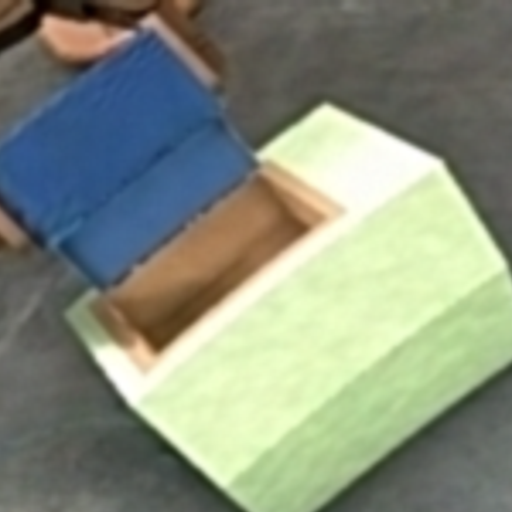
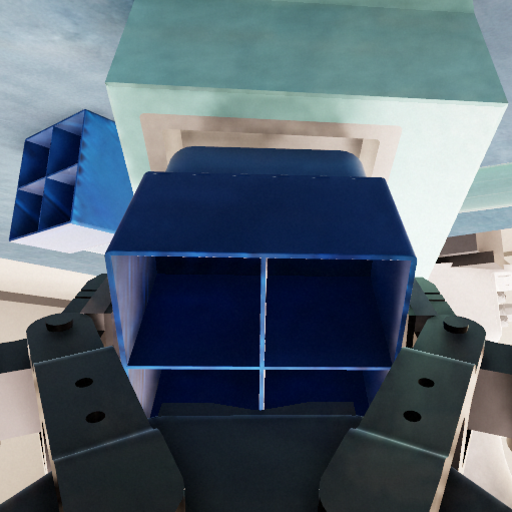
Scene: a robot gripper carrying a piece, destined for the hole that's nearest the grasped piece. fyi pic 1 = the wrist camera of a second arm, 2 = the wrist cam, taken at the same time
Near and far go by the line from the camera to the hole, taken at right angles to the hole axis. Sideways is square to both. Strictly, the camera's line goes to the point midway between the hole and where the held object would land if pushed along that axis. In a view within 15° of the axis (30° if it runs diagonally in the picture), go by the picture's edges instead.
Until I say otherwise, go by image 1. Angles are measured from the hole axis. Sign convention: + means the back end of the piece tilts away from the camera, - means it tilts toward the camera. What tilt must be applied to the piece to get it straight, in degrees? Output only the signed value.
-21
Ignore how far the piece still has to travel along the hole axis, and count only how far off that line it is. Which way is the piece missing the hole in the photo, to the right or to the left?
It's missing it to the left.
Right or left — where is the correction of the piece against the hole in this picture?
Right
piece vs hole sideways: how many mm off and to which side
0.9 mm, left
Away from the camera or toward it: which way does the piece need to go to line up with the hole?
toward
